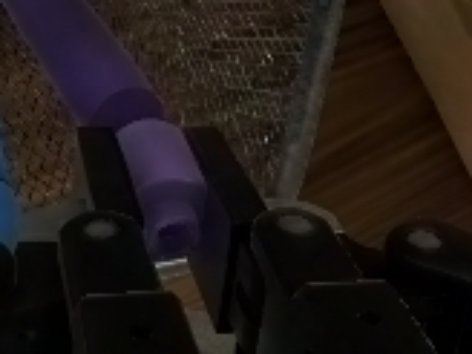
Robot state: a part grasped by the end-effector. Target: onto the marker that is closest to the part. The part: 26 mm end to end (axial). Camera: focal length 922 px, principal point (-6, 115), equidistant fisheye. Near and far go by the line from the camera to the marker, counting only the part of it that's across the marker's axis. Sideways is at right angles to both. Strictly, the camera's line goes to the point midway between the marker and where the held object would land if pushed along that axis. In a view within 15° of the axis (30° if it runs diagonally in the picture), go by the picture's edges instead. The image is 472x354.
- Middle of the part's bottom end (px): (146, 153)
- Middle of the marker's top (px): (127, 121)
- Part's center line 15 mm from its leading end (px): (161, 200)
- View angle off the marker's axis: 41 deg
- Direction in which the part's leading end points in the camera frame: [-0.03, -0.50, 0.86]
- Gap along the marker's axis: 11.4 mm
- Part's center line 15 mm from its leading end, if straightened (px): (179, 203)
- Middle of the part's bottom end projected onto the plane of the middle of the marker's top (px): (124, 120)
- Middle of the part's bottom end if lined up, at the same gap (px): (149, 154)
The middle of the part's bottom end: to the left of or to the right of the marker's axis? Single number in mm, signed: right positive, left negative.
-0.3
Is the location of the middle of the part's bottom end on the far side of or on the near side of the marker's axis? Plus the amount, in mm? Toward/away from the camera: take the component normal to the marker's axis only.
0.6 mm to the near side
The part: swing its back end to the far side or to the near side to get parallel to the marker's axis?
Far side
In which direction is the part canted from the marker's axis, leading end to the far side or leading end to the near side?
Far side
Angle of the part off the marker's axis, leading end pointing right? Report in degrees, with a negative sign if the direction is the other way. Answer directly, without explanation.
+9
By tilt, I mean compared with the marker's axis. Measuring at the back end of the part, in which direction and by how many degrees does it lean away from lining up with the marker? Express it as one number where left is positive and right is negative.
+9°
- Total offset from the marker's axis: 0.6 mm
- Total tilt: 13 deg
